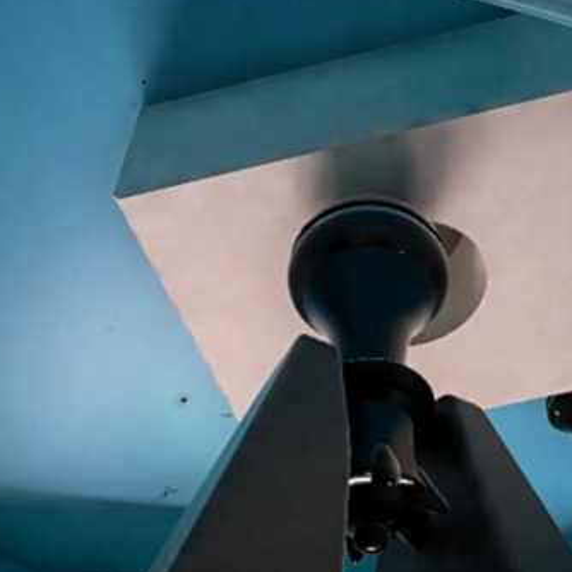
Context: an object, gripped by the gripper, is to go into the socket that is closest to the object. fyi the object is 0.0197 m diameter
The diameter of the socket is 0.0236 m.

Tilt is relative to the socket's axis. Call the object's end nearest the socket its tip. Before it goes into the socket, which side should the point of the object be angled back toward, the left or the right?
It should be angled back toward the left.
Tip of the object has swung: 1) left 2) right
2
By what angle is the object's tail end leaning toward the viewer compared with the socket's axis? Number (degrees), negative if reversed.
1
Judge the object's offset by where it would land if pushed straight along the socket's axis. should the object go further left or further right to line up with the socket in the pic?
further right
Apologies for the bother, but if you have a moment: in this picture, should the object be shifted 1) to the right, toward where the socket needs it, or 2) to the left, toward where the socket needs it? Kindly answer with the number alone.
1
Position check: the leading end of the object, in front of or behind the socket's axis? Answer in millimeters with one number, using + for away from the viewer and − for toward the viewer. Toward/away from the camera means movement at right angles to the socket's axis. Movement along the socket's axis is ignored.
-12.6
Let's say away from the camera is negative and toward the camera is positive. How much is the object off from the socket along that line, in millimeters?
+12.6 mm
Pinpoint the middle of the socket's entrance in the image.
(408, 288)
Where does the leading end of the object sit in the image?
(368, 258)
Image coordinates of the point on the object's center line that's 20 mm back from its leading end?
(369, 370)
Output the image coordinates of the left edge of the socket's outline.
(330, 303)
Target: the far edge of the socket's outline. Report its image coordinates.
(418, 345)
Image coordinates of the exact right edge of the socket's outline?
(487, 273)
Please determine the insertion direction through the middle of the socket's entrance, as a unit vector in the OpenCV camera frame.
[-0.11, -0.70, 0.70]
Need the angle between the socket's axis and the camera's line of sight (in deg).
39
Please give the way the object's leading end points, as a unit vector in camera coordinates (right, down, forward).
[-0.02, -0.70, 0.71]
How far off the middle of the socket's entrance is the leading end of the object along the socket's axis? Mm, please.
8.0 mm
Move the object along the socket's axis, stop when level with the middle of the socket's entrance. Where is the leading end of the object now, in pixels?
(363, 223)
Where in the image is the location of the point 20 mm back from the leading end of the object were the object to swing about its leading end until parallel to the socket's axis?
(386, 370)
